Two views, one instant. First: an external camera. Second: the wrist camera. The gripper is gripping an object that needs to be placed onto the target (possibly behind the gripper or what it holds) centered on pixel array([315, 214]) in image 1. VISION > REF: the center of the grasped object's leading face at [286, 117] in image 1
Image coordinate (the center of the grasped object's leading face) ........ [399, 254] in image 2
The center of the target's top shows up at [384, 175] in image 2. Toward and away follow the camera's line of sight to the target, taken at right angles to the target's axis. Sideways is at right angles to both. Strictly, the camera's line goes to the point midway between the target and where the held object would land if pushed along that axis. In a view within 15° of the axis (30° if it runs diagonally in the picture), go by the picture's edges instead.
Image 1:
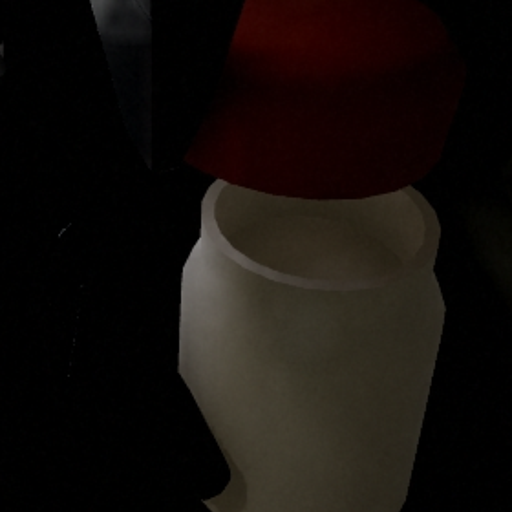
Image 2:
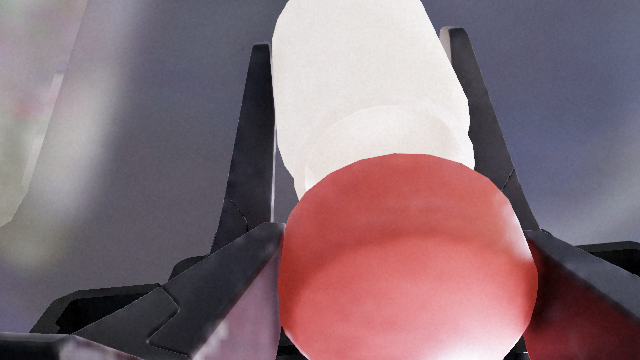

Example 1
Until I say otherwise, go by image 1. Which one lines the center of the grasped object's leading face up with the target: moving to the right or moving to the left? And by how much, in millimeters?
5.4 mm right
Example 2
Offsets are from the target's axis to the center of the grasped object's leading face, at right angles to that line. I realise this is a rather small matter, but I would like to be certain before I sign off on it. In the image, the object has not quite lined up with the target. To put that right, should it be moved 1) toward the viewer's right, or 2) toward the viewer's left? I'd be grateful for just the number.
1
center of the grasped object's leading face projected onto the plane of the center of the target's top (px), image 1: [280, 191]
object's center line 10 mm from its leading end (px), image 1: [299, 58]
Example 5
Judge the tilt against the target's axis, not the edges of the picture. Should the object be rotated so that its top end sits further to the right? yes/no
no
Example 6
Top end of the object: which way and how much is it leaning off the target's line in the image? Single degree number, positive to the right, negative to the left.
6°
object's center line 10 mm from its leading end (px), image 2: [404, 294]
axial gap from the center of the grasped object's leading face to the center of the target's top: 13.8 mm
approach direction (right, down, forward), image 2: [-0.06, -0.59, 0.81]
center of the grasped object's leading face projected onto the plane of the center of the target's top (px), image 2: [387, 206]
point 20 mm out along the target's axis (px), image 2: [402, 247]
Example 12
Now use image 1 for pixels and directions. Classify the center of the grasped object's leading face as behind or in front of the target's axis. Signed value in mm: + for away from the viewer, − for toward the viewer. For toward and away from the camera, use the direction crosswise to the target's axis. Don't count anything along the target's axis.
5.1
